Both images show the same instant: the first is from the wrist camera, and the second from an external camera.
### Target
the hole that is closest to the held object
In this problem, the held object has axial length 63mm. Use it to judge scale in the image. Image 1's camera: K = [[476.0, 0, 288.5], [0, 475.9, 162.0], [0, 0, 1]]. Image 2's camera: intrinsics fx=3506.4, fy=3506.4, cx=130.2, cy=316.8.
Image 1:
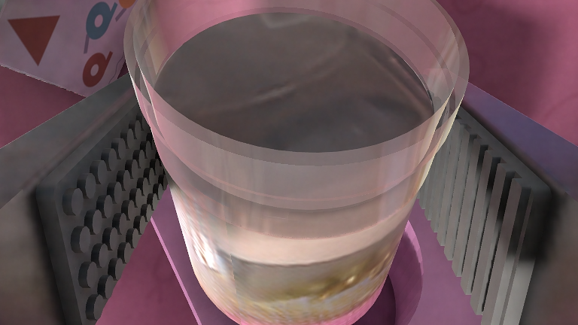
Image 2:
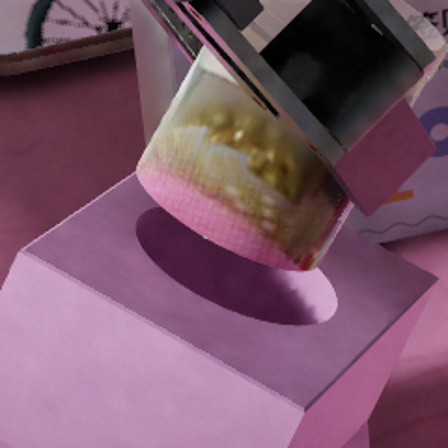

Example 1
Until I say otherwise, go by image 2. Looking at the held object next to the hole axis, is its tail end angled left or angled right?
Right
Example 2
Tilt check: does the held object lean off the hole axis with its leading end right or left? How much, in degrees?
Left, 4.0 degrees
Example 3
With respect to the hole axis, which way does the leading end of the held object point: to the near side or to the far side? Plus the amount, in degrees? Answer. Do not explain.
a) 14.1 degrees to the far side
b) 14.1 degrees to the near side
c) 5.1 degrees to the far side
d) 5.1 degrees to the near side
d
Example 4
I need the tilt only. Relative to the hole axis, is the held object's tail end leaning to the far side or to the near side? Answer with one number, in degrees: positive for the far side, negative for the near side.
5.1
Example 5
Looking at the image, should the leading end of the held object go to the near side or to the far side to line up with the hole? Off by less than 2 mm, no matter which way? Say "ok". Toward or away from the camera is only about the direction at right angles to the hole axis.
Near side
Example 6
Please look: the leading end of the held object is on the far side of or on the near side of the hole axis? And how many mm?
Far side, 6.5 mm
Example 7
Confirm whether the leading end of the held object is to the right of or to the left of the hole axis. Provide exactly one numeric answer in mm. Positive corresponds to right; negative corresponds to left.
-7.1
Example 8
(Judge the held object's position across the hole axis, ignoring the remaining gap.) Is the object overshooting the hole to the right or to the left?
left
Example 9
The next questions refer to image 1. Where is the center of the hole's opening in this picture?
(322, 249)
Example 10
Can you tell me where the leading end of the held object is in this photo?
(287, 236)
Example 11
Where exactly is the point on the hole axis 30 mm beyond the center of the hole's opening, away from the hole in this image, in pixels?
(333, 194)
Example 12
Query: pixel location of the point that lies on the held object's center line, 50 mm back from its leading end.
(291, 88)
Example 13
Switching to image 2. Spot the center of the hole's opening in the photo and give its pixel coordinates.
(237, 264)
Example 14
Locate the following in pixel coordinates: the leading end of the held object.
(226, 217)
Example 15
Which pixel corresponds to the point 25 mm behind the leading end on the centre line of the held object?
(276, 130)
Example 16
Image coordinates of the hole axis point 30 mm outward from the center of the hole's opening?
(287, 159)
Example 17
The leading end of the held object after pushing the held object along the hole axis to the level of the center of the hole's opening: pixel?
(214, 243)
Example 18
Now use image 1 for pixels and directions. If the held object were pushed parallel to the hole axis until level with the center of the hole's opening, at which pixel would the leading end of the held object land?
(287, 247)
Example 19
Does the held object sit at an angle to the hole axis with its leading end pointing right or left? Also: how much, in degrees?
Right, 1.0 degrees
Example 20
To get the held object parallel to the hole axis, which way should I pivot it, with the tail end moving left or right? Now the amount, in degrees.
Right, 1.0 degrees
